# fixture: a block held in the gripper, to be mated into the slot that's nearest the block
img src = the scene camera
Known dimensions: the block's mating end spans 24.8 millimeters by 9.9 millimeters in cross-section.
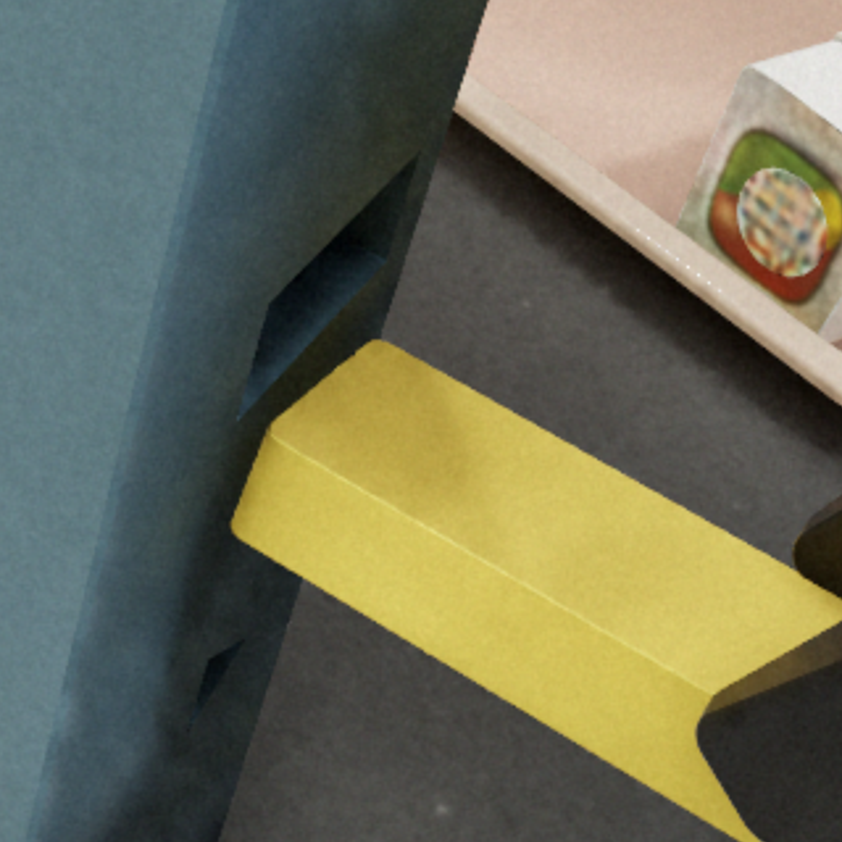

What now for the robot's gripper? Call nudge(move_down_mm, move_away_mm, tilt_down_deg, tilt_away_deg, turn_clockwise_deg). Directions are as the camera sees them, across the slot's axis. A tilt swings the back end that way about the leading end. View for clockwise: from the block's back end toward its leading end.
nudge(-12.0, -4.8, -1, 0, -14)

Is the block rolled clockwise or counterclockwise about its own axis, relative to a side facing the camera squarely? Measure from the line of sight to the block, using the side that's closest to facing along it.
counterclockwise

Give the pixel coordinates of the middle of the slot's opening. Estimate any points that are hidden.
[332, 280]

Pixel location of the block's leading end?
[300, 426]

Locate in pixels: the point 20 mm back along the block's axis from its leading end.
[506, 545]

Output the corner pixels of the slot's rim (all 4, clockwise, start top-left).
[421, 148], [385, 261], [235, 423], [269, 303]

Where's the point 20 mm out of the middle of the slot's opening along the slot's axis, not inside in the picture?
[544, 392]

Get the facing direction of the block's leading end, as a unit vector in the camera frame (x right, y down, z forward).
[-0.83, -0.45, 0.32]

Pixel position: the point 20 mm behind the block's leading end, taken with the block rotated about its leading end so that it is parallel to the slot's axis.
[508, 540]
